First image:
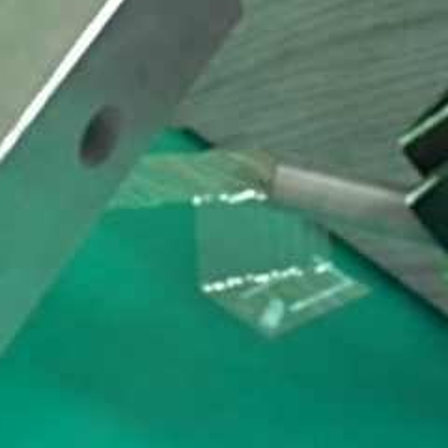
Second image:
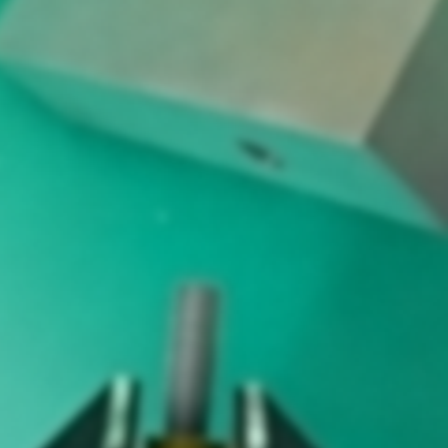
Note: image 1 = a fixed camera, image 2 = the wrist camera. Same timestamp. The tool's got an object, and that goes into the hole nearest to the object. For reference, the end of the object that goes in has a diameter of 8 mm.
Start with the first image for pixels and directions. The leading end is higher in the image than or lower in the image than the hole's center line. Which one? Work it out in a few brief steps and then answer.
Leading end at (271, 180), hole at (101, 136)
Gap along the axis ≈ 26.8 mm
Pushed straight in, it lands at (117, 102)
Its miss has a component of 37.9 px toward the top of the picture
Scale that way ≈ 6.88 px/mm
Offset = 37.9 / 6.88 = 5.5 mm
Answer: Higher

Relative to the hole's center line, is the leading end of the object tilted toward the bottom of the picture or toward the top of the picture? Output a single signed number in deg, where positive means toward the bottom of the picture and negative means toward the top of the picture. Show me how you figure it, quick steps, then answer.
Leading end at (271, 180)
10 mm back along its center line: (340, 197)
If it were straight, that would be at (332, 211)
The difference has a component of 17.0 px toward the top of the picture
At about 7.29 px/mm, that's 17.0 / 7.29 = 2.3 mm
Its back end leans asin(2.3 / 10) = 13° that way, so its leading end points toward the bottom of the picture
Answer: 13

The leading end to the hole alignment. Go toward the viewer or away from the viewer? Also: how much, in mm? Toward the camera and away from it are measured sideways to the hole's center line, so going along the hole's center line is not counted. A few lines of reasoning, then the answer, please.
The first image: leading end at (271, 180), hole at (101, 136)
The second image: leading end at (199, 286), hole at (260, 154)
Let g be the gap along the axis, d the offset away from the first image's camera, and s the offset downward in the first image
s ≈ -5.5 mm
In the first image it looks 23.4 mm out along the axis: 0.88 g + 0.48 d + 0.01 s = 23.4
In the second image it looks 1.9 mm across the axis (right is positive): 0.93 d - 0.37 s = 1.9
Solving: g = 26.7 mm, d = -0.1 mm
Answer: 0.1 mm away

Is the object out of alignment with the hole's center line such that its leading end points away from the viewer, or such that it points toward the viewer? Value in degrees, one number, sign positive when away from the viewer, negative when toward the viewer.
-19

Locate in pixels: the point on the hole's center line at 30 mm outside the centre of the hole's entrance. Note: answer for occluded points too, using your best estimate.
(272, 225)

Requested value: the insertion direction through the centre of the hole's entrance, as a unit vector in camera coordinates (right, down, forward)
[-0.84, -0.48, 0.26]

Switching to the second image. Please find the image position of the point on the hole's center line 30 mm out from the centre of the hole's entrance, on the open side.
(180, 299)

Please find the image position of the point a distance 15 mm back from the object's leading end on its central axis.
(191, 372)

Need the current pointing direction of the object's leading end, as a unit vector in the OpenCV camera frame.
[0.08, -0.98, 0.21]

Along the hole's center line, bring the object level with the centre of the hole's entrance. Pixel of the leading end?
(272, 153)
